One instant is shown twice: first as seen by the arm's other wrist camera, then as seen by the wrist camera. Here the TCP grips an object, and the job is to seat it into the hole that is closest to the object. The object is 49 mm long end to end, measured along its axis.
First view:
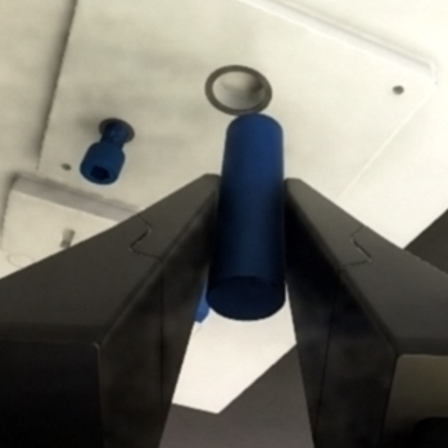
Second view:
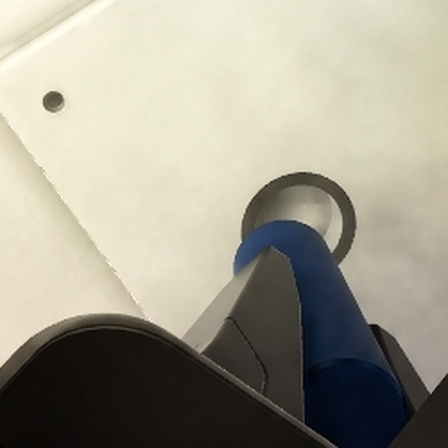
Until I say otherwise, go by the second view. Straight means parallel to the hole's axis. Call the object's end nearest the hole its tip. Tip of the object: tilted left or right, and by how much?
Right by 4°
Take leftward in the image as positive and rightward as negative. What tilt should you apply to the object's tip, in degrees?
4°
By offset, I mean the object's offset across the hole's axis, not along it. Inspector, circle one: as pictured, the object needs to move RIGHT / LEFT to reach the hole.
Right
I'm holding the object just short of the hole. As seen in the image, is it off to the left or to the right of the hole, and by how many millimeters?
To the left, 8.0 mm
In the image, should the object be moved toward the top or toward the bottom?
Bottom
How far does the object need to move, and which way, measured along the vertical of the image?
1.7 mm toward the bottom
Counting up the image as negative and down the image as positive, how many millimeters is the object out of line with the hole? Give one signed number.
-1.7 mm
